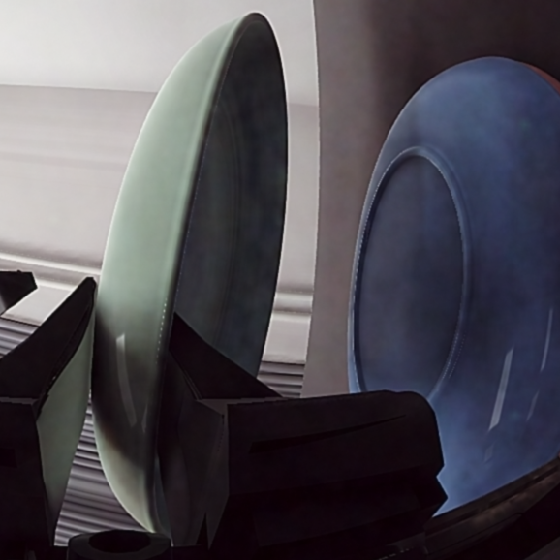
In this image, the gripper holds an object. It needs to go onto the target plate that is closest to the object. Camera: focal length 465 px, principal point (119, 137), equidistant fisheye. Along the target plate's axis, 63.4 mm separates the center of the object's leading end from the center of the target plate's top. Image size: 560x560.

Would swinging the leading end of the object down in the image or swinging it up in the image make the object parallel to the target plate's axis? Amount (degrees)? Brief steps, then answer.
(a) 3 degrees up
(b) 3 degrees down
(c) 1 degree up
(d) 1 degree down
Leading end at (254, 282)
20 mm back along its center line: (204, 275)
If it were straight, that would be at (202, 277)
The difference has a component of 2.7 px up in the image
At about 2.55 px/mm, that's 2.7 / 2.55 = 1.1 mm
Its tail end leans asin(1.1 / 20) = 3° that way, so its leading end points down in the image
So: a

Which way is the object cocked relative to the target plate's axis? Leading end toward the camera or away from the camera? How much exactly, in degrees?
Toward, 14 degrees

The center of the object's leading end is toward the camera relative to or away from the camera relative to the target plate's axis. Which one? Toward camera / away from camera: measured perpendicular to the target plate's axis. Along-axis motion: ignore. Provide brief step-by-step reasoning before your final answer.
Leading end at (254, 282), target plate at (395, 288)
Gap along the axis ≈ 63.4 mm
Pushed straight on, it lands at (406, 290)
Its miss has a component of 11.3 px toward the camera
Scale that way ≈ 0.92 px/mm
Offset = 11.3 / 0.92 = 12.3 mm
So: Toward
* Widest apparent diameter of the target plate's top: 281 px
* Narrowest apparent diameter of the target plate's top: 110 px
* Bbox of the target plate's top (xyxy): [352, 148, 464, 428]
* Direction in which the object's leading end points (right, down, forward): [0.89, 0.06, -0.45]
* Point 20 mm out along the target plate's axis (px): (352, 287)
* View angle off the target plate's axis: 67 degrees
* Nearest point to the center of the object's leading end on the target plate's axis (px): (251, 280)
